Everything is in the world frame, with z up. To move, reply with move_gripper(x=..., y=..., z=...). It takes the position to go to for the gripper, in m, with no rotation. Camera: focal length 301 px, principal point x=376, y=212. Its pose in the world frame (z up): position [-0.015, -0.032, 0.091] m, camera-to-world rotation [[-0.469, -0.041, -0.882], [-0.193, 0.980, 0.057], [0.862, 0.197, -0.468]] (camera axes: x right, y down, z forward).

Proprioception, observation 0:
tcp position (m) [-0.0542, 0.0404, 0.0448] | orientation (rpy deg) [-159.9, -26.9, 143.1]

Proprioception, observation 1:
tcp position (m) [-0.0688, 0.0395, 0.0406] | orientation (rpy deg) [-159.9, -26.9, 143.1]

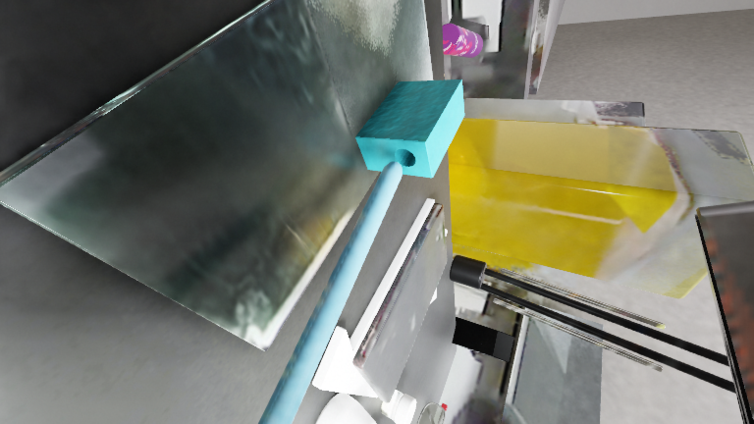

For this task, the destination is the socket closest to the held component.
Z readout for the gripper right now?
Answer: 0.0406
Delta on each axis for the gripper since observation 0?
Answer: [-0.0146, -0.0009, -0.0042]
